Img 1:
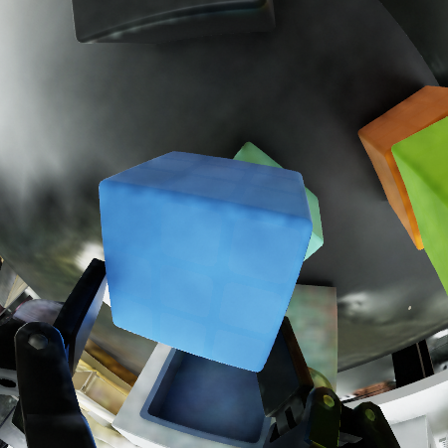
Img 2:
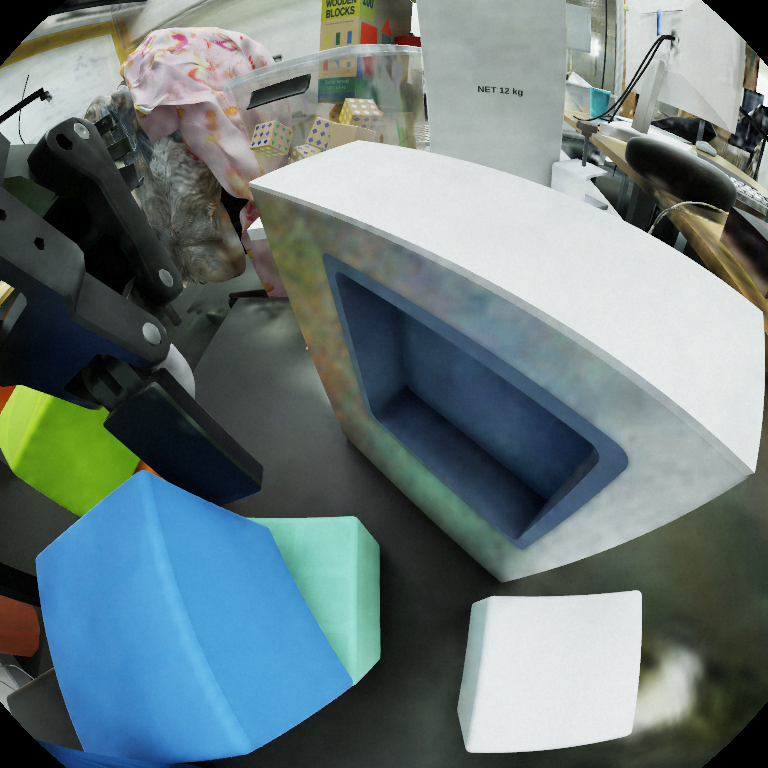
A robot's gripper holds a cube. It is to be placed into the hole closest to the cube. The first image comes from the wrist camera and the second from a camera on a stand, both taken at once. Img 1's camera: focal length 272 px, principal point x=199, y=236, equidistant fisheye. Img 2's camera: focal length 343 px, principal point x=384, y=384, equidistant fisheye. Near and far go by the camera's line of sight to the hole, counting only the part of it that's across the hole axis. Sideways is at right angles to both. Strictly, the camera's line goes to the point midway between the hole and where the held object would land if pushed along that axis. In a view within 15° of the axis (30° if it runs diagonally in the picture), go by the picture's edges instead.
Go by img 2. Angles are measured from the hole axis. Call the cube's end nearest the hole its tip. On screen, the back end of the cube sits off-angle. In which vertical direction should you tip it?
Down
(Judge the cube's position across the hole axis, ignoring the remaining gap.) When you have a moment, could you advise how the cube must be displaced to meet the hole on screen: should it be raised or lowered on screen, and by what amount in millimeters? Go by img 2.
Raised, 3 mm
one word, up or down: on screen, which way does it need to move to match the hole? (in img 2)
up
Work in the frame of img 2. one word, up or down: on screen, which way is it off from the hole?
down
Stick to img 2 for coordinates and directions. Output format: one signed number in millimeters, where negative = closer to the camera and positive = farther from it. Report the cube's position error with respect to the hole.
7
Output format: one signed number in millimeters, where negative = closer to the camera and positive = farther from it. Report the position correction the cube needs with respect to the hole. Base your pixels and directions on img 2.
-7
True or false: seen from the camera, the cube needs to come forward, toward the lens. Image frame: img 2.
True
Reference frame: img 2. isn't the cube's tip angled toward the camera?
yes
